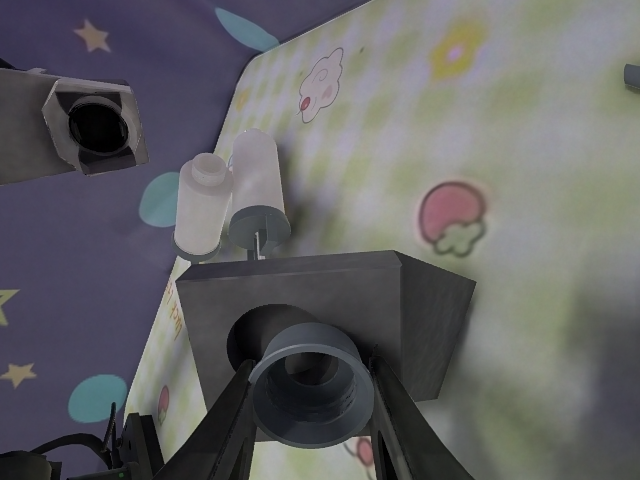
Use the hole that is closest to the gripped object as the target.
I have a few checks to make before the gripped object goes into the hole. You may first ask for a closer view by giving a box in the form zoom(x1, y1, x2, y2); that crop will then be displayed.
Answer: zoom(200, 220, 460, 480)
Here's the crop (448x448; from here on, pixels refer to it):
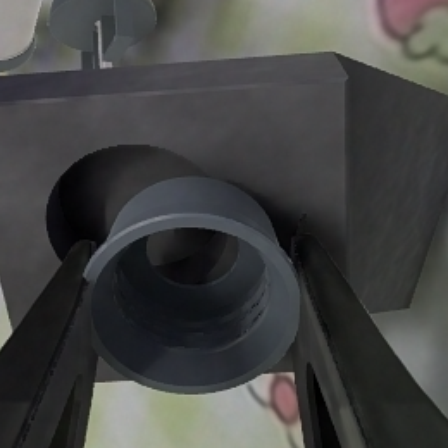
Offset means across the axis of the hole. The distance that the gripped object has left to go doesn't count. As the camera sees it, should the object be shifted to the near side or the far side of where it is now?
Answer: the near side
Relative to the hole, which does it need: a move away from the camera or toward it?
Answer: toward
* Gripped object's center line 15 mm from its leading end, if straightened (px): [189, 310]
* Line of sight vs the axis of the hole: 38°
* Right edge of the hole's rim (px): [228, 236]
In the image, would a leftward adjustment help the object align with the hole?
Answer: Yes
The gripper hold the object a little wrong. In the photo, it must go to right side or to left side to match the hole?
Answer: Left side
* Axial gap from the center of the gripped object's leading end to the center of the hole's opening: 1.3 mm
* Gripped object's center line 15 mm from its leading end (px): [190, 309]
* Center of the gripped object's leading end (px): [192, 246]
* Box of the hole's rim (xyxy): [46, 144, 228, 299]
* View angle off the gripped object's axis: 39°
